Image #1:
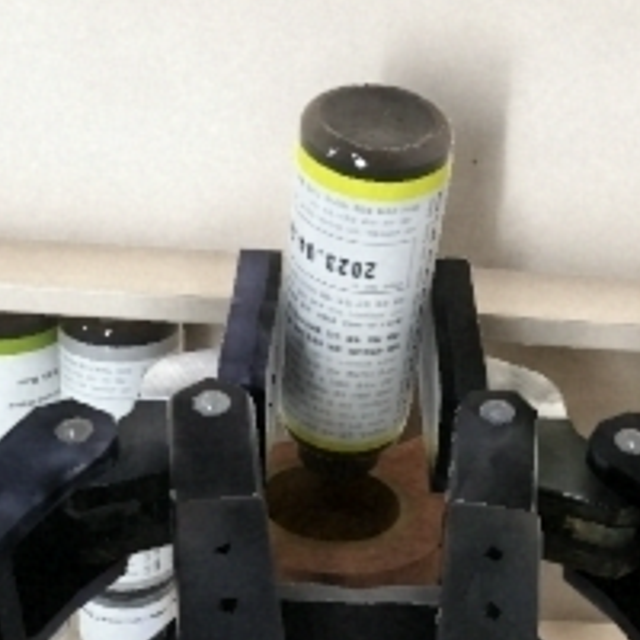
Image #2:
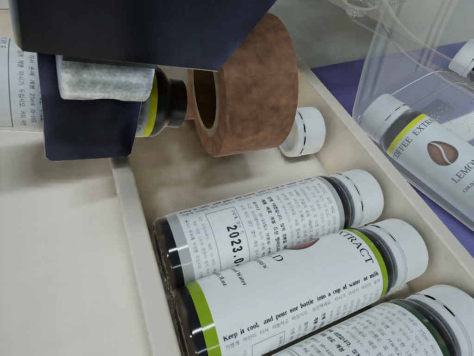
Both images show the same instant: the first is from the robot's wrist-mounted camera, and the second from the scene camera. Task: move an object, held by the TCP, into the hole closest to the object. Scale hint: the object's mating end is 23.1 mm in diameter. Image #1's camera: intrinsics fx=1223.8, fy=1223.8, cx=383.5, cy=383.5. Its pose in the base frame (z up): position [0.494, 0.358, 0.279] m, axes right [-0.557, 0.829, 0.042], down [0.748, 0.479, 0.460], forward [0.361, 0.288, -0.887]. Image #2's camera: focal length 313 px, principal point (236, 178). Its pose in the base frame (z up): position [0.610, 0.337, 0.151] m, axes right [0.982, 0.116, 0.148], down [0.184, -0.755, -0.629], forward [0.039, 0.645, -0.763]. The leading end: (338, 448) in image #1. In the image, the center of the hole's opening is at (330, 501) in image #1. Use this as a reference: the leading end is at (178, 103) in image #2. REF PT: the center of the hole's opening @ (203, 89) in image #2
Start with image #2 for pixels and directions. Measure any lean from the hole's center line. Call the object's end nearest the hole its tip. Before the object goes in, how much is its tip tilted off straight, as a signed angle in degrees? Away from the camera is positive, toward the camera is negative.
+10°
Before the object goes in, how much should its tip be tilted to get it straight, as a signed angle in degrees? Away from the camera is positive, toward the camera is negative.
-10°
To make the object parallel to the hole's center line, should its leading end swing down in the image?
no
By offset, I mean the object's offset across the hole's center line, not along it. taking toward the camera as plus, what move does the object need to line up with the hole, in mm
+4 mm
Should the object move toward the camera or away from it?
toward
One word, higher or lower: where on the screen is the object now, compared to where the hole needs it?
lower
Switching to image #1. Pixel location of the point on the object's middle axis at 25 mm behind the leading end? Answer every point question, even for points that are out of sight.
(350, 346)
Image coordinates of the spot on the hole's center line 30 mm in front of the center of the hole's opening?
(348, 356)
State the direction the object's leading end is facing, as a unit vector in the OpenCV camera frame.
[-0.11, 0.74, 0.67]
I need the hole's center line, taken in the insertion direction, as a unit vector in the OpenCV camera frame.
[-0.13, 0.88, 0.45]
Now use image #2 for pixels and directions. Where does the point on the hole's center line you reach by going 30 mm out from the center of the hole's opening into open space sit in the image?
(109, 98)
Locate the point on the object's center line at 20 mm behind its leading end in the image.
(116, 97)
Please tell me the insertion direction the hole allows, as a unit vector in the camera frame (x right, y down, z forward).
[0.93, -0.17, 0.32]
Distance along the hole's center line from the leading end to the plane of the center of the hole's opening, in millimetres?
8 mm
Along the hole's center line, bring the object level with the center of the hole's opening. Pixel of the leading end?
(202, 101)
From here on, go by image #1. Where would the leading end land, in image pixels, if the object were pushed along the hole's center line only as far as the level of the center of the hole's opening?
(333, 486)
